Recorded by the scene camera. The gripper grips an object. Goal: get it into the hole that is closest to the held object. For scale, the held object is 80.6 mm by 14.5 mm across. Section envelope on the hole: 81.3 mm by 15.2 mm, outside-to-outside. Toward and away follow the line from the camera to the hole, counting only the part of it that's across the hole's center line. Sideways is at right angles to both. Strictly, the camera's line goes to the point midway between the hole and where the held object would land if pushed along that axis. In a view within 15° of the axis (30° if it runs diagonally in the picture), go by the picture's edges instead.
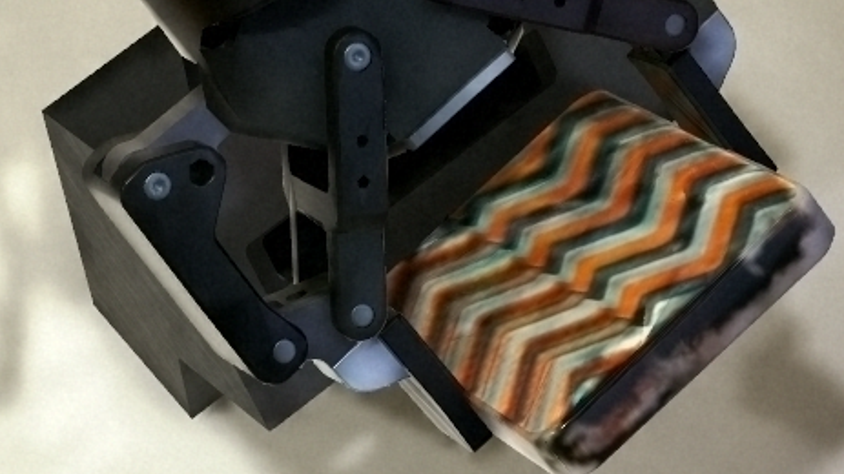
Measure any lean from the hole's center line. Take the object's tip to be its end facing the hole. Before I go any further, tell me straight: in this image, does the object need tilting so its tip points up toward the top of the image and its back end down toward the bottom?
Yes
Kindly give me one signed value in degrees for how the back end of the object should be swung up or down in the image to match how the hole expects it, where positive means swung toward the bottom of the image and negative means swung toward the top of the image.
+2.0°
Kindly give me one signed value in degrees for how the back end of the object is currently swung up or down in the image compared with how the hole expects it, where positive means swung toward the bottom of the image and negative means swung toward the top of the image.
-2.0°
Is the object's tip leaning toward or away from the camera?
It's leaning away from the camera.
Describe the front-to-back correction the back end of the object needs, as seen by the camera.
Leaning away from the camera
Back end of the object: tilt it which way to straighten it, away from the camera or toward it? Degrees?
Away from the camera, 12.2°
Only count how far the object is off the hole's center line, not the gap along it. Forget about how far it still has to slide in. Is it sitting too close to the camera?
No
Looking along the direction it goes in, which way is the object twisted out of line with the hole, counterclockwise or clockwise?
It's twisted 7.5° counterclockwise out of line.
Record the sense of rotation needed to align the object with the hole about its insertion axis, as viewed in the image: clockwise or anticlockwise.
clockwise
